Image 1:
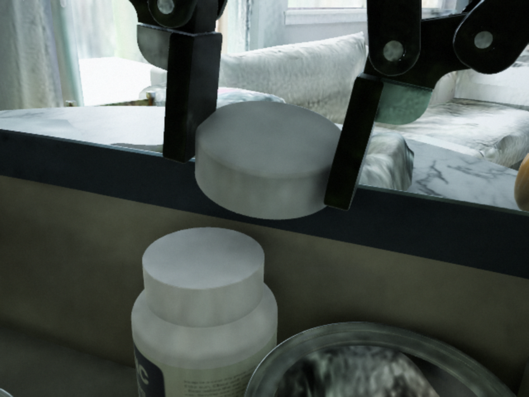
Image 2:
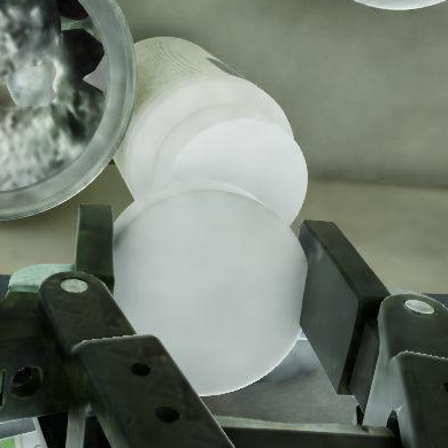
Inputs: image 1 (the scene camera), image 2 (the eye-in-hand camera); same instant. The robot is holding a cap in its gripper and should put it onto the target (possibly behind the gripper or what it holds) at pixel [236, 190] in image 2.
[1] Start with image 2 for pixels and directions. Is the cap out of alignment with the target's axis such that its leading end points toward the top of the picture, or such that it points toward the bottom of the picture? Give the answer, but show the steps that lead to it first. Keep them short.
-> Leading end at [194, 275]
10 mm back along its center line: [201, 288]
If it were straight, that would be at [206, 296]
The difference has a component of 8.0 px toward the top of the picture
At about 3.9 px/mm, that's 8.0 / 3.9 = 2.1 mm
Its rear end leans asin(2.1 / 10) = 12° that way, so its leading end points toward the bottom of the picture
Final answer: Down
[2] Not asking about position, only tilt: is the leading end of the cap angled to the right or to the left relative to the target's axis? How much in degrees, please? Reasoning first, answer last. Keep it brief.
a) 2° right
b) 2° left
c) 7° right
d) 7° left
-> Leading end at [194, 275]
10 mm back along its center line: [201, 288]
If it were straight, that would be at [206, 296]
The difference has a component of 5.4 px to the left
At about 4.3 px/mm, that's 5.4 / 4.3 = 1.3 mm
Its rear end leans asin(1.3 / 10) = 7° that way, so its leading end points to the right
Final answer: c
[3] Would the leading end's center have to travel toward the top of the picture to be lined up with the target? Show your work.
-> Leading end at [194, 275], target at [236, 190]
Gap along the axis ≈ 27.5 mm
Pushed straight on, it lands at [166, 227]
Its miss has a component of 32.6 px toward the bottom of the picture
Scale that way ≈ 3.37 px/mm
Offset = 32.6 / 3.37 = 9.7 mm
Final answer: Yes
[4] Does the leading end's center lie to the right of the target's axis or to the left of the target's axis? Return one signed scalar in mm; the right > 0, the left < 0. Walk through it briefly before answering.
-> Leading end at [194, 275], target at [236, 190]
Gap along the axis ≈ 27.5 mm
Pushed straight on, it lands at [166, 227]
Its miss has a component of 68.5 px to the left
Scale that way ≈ 3.55 px/mm
Offset = 68.5 / 3.55 = 19.3 mm
Final answer: -19.3
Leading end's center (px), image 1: [267, 174]
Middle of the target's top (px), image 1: [203, 254]
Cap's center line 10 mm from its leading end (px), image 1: [270, 148]
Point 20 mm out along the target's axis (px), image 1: [202, 200]
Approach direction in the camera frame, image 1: [-0.02, 0.92, 0.40]
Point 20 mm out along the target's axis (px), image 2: [263, 220]
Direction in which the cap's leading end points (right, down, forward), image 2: [-0.04, -0.15, 0.99]
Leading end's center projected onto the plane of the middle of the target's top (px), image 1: [265, 248]
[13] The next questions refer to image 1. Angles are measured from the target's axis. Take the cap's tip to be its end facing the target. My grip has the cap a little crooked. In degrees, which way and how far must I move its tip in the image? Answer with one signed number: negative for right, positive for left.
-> -4°
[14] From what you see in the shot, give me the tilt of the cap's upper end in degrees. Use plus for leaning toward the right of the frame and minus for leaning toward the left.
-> 4°
